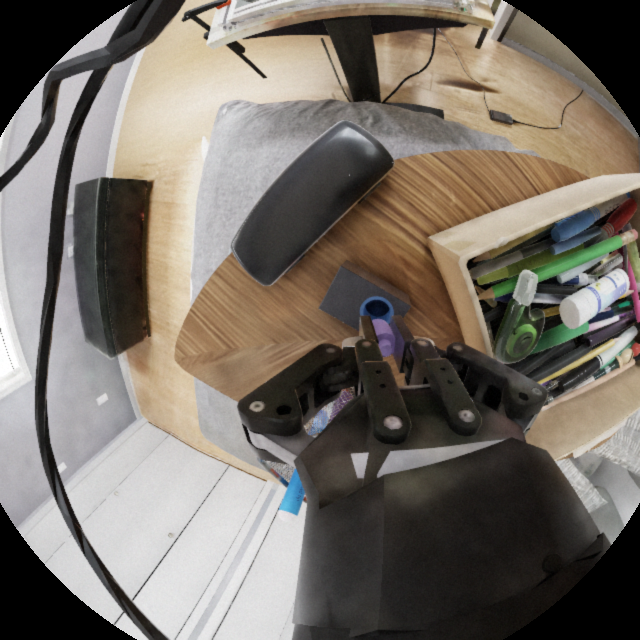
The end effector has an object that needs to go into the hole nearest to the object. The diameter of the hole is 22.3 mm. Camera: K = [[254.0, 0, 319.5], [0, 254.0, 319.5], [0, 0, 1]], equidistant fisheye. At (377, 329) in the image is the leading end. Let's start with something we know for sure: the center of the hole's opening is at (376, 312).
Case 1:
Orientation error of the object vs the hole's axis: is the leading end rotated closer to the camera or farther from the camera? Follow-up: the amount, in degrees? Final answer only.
farther, 2°
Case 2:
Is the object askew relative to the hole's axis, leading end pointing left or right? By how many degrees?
left, 11°
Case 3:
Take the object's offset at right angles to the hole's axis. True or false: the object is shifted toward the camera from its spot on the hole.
False
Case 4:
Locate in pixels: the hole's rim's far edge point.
(375, 325)
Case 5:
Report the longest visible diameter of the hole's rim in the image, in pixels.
27 px
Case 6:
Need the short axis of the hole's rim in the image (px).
26 px
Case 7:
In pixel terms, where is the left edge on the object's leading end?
(366, 328)
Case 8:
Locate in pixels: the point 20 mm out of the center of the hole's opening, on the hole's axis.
(375, 322)
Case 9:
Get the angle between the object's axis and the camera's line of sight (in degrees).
25°
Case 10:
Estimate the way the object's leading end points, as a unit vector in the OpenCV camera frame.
[0.06, -0.36, 0.93]
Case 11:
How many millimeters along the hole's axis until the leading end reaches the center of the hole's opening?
26.8 mm
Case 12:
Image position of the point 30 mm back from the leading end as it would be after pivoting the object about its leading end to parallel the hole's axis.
(375, 349)
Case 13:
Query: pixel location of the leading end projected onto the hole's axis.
(374, 325)
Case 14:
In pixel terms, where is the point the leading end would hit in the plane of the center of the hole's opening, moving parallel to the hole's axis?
(379, 315)
